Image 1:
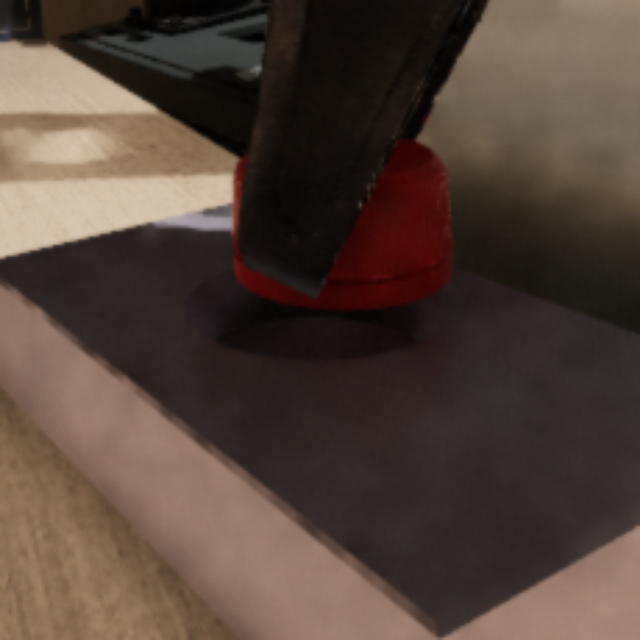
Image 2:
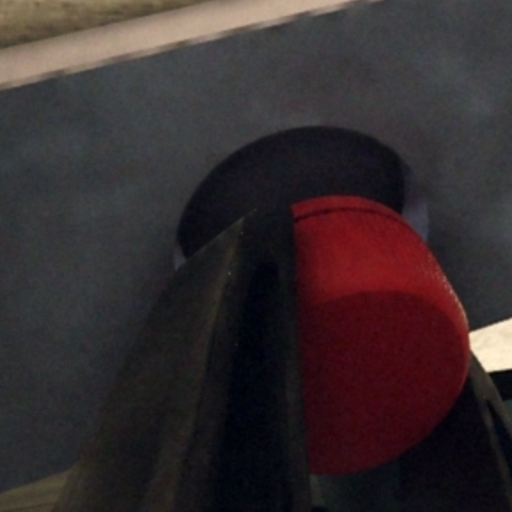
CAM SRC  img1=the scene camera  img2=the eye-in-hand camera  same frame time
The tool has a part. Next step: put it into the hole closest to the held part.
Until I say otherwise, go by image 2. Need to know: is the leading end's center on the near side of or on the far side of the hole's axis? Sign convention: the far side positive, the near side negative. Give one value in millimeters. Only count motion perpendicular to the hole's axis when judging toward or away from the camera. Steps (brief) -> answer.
Image 2: leading end at [325, 293], hole at [307, 245]
Image 1: leading end at [341, 267], hole at [312, 302]
Let g be the gap along the axis, d the offset away from image 2's camera, and s the offset to the right in image 2
s ≈ 0.1 mm
In image 2 it looks 7.0 mm out along the axis: 0.58 g + 0.82 d = 7.0
In image 1 it looks 4.9 mm out along the axis: 0.92 g + 0.27 d + 0.28 s = 4.9
Solving: g = 3.5 mm, d = 6.0 mm
Final answer: 6.0
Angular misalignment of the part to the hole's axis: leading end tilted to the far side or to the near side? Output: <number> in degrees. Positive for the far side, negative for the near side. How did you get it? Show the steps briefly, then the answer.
Leading end at [325, 293]
10 mm back along its center line: [343, 344]
If it were straight, that would be at [343, 344]
The difference has a component of 0.1 px to the near side
At about 6.21 px/mm, that's 0.1 / 6.21 = 0.0 mm
Its back end leans asin(0.0 / 10) = 0° that way
Final answer: 0
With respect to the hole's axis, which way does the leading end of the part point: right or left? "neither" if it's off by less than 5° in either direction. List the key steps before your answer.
Leading end at [325, 293]
10 mm back along its center line: [343, 344]
If it were straight, that would be at [343, 344]
The difference has a component of 0.2 px right
At about 8.09 px/mm, that's 0.2 / 8.09 = 0.0 mm
Its back end leans asin(0.0 / 10) = 0° that way
Final answer: neither
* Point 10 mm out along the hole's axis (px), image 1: [310, 235]
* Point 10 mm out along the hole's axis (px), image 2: [322, 289]
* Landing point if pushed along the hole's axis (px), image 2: [319, 278]
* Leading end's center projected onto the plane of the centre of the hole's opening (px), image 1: [341, 290]
